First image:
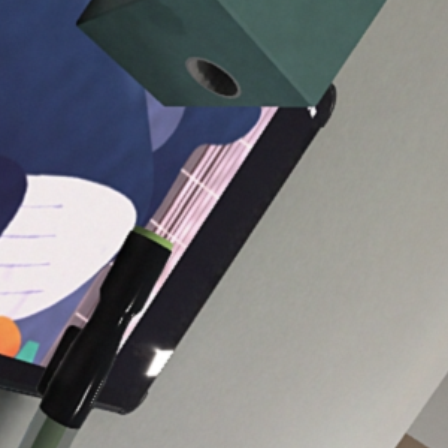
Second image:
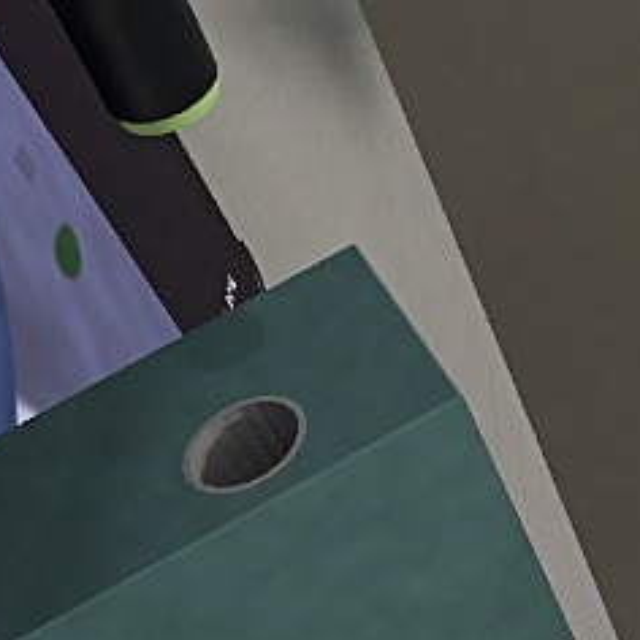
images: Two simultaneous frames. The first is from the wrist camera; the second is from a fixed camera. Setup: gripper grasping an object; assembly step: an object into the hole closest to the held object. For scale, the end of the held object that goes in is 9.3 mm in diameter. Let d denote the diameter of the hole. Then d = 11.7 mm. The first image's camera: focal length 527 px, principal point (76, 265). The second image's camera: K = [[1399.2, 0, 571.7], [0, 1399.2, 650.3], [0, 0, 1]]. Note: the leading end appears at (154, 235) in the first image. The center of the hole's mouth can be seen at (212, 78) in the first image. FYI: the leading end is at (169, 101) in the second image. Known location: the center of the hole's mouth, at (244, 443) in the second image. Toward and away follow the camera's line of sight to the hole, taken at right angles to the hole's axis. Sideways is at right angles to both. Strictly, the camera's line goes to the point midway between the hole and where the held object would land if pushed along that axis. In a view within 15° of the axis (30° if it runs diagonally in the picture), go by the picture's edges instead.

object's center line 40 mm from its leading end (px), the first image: (61, 414)
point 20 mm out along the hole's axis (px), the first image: (159, 158)
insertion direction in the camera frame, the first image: [0.55, -0.83, -0.03]
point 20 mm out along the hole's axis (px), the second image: (142, 286)
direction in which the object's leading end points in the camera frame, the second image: [0.19, 0.54, 0.82]
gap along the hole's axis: 34.6 mm
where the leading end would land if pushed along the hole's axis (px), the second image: (342, 411)
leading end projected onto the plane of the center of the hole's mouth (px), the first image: (253, 86)
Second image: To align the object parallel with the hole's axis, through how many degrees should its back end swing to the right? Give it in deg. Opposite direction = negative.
-2
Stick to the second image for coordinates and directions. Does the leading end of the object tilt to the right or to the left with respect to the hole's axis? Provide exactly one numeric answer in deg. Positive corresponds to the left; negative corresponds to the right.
+2
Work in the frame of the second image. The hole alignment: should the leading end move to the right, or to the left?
left
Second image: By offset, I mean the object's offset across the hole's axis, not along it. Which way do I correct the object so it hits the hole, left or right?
left
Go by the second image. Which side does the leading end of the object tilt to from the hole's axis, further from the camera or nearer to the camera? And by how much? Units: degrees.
further, 6°
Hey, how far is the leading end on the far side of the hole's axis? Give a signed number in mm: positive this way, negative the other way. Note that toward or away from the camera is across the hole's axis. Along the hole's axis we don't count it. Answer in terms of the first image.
-7.1
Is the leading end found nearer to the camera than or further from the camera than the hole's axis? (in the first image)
nearer
